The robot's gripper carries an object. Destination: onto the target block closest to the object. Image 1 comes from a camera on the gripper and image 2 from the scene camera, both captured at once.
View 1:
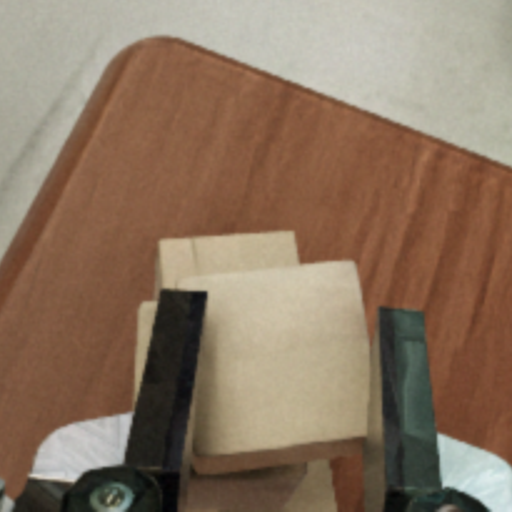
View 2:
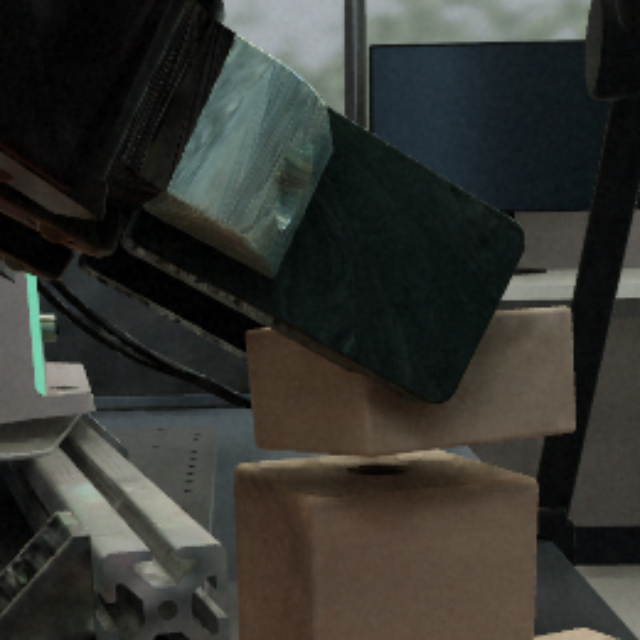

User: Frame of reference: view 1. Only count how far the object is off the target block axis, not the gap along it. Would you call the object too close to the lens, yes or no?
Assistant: No
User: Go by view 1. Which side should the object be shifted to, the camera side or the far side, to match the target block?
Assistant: The camera side, 3 mm.
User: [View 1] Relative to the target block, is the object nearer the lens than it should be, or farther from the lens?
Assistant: Farther
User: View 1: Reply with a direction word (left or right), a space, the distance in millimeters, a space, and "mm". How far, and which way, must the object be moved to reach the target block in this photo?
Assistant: left 8 mm
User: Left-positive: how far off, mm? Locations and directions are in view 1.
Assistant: -8 mm
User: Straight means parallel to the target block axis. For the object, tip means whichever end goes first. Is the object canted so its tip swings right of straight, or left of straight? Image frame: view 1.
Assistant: Right
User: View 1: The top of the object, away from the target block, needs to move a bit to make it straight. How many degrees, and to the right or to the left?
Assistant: 4° to the right
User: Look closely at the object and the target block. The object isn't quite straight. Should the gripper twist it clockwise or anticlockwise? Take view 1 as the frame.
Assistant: clockwise
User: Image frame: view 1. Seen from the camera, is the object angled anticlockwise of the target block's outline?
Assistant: Yes
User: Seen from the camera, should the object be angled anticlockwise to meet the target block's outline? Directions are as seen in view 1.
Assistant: No
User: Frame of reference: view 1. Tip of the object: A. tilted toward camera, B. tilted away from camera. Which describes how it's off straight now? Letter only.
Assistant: B
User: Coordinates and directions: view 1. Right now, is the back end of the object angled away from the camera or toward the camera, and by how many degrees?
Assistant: Toward the camera, 3 degrees
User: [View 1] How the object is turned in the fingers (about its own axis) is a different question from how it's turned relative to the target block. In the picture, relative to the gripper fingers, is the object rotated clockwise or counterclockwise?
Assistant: It's rotated counterclockwise.
